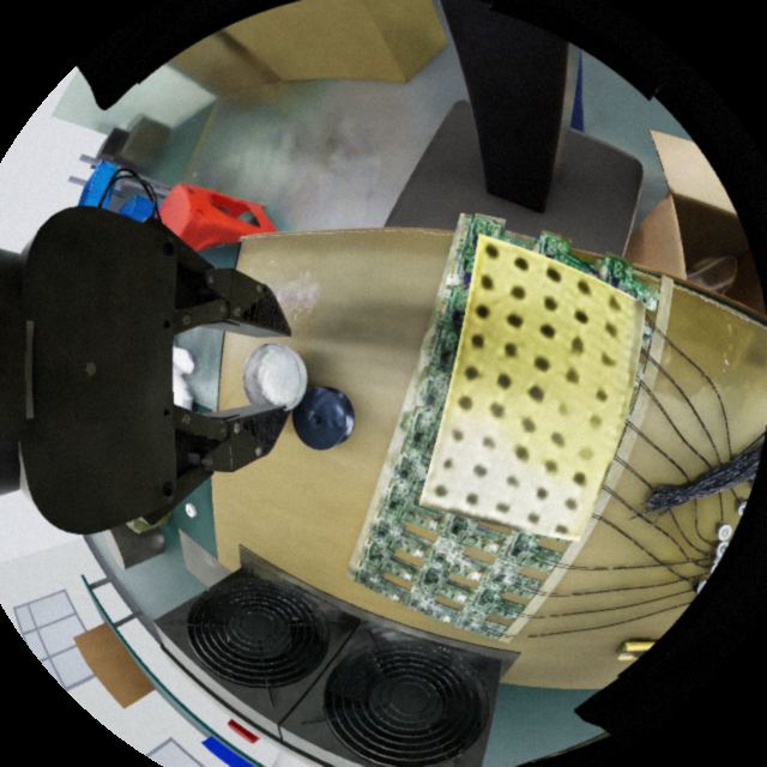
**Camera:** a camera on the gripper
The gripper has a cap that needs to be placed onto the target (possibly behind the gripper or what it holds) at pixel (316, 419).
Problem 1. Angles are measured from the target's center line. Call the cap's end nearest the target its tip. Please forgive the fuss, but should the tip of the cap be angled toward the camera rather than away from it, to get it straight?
Yes

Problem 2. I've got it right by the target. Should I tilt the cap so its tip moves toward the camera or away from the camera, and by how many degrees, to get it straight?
Tip toward the camera, 10°

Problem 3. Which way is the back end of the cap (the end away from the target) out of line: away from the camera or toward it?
Toward it

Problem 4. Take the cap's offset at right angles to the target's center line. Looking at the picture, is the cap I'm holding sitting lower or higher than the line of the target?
higher

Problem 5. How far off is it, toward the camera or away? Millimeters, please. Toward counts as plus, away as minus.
-24.4 mm

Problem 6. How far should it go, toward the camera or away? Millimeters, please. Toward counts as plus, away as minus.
+24.4 mm
